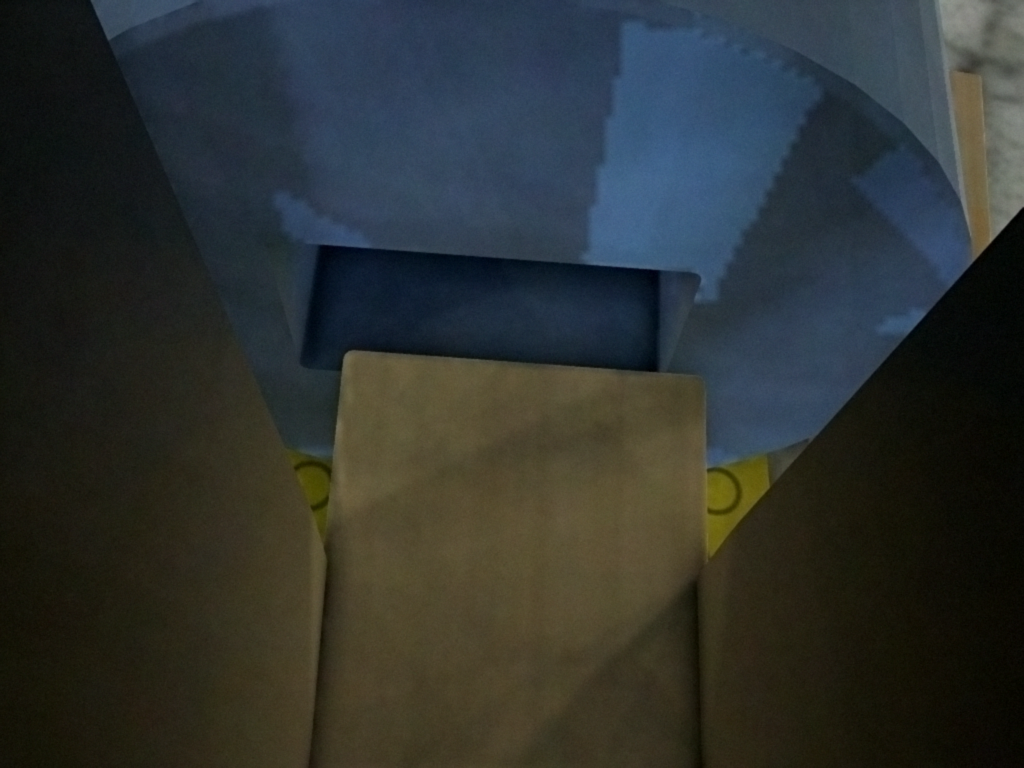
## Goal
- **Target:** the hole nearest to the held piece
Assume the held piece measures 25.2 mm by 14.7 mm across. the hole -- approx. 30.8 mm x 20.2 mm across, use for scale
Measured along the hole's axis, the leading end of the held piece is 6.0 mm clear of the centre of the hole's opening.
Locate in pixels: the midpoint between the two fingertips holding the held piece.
[486, 664]
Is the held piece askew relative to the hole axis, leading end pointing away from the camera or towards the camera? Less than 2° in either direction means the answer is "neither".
Towards
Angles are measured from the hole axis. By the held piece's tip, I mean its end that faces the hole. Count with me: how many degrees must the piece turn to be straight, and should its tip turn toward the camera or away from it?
5 degrees, away from the camera.
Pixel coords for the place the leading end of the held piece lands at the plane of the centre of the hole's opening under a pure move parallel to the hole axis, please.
[522, 324]
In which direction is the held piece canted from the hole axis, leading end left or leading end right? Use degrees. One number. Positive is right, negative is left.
-1
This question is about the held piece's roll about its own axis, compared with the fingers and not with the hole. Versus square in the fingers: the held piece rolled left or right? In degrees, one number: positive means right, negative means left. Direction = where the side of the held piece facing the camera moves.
1
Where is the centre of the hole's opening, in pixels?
[482, 325]
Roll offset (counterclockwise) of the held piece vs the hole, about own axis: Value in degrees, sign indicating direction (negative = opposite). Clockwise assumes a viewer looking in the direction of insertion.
-3
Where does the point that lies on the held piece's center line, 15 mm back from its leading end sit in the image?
[508, 595]
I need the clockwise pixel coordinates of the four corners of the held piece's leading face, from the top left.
[343, 346], [707, 373], [663, 435], [353, 413]
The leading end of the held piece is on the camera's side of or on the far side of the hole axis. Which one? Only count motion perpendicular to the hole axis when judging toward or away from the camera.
Camera's side
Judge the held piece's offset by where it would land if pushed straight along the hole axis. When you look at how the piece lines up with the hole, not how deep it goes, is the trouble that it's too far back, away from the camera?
No
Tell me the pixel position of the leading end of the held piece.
[517, 394]
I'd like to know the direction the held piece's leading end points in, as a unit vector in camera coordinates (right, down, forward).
[0.05, -0.94, 0.34]
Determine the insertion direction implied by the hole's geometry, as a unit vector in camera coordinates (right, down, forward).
[0.06, -0.90, 0.43]
